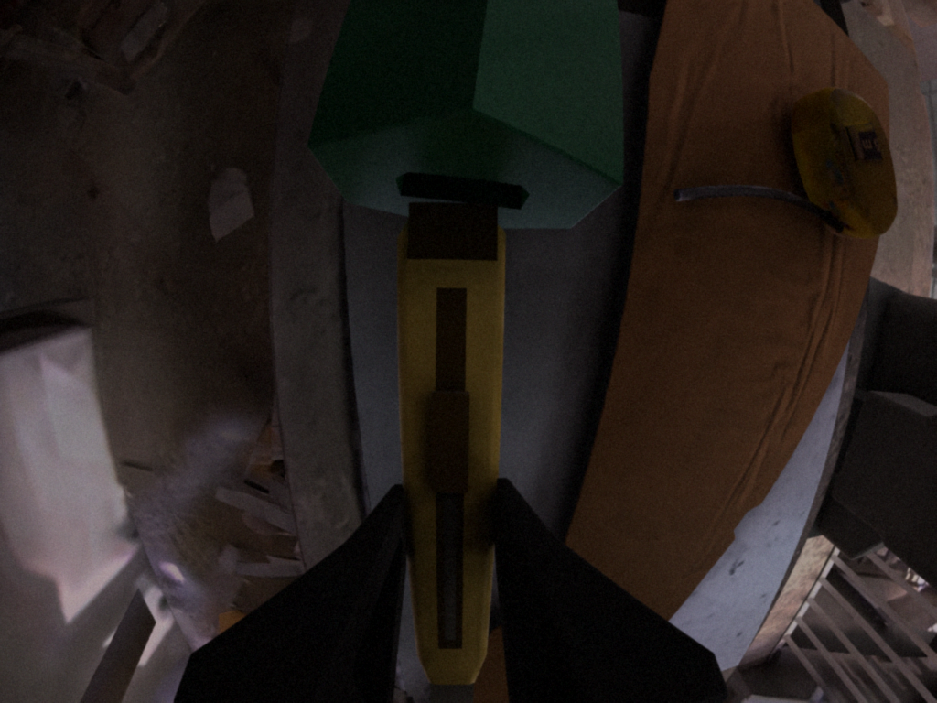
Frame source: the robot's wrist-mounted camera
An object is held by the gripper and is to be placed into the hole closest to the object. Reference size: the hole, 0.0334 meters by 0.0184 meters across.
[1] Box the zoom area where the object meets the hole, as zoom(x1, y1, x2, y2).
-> zoom(220, 50, 750, 580)
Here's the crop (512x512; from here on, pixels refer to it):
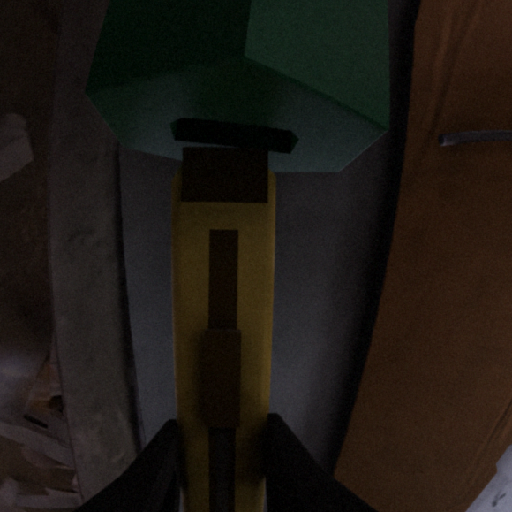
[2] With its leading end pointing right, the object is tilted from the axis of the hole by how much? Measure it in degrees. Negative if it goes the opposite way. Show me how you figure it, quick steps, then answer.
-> Leading end at (225, 154)
50 mm back along its center line: (222, 339)
If it were straight, that would be at (204, 338)
The difference has a component of 18.2 px right
At about 3.74 px/mm, that's 18.2 / 3.74 = 4.9 mm
Its back end leans asin(4.9 / 50) = 6° that way, so its leading end points left
Answer: -6
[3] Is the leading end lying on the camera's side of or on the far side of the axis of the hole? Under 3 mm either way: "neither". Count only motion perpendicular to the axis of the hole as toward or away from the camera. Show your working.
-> Leading end at (225, 154), hole at (233, 135)
Gap along the axis ≈ 4.1 mm
Pushed straight in, it lands at (226, 140)
Its miss has a component of 5.4 px away from the camera
Scale that way ≈ 1.23 px/mm
Offset = 5.4 / 1.23 = 4.4 mm
Answer: Far side
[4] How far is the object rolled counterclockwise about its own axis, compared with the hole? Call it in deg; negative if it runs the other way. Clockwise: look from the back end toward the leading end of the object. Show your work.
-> Across its leading end, its midline runs from (184, 153) to (265, 155)
Matched to the hole, that would run from (184, 153) to (265, 155)
So it's rolled about 0°
Answer: 0
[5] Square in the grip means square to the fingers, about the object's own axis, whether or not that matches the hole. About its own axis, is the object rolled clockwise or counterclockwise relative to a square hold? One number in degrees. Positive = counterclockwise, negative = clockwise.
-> -1
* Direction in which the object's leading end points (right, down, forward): [0.01, -1.00, -0.04]
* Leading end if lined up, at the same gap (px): (231, 150)
